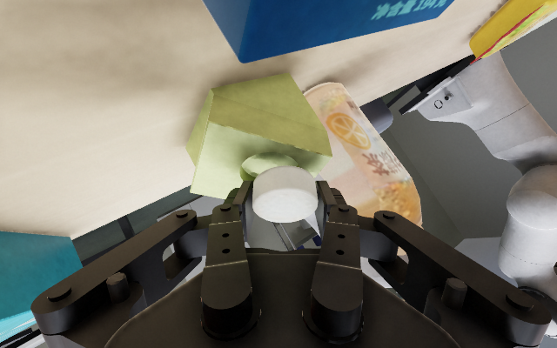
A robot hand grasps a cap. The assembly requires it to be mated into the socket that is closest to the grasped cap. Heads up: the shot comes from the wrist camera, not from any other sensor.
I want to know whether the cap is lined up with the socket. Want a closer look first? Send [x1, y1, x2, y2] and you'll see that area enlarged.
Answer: [170, 90, 350, 270]
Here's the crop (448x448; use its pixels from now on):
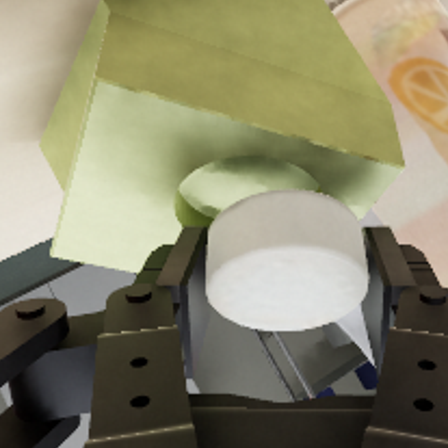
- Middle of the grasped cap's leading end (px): (284, 237)
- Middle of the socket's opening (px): (249, 208)
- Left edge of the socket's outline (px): (173, 210)
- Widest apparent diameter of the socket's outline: 150 px
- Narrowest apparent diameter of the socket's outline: 95 px
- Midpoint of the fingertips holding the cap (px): (286, 269)
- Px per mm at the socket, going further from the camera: 2.4
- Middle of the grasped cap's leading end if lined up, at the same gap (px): (249, 243)
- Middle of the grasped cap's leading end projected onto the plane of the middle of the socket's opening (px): (282, 202)

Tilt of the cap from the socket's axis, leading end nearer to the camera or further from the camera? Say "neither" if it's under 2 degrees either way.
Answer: neither

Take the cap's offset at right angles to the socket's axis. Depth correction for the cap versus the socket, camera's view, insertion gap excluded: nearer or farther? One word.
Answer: farther

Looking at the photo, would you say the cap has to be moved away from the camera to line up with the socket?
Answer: Yes
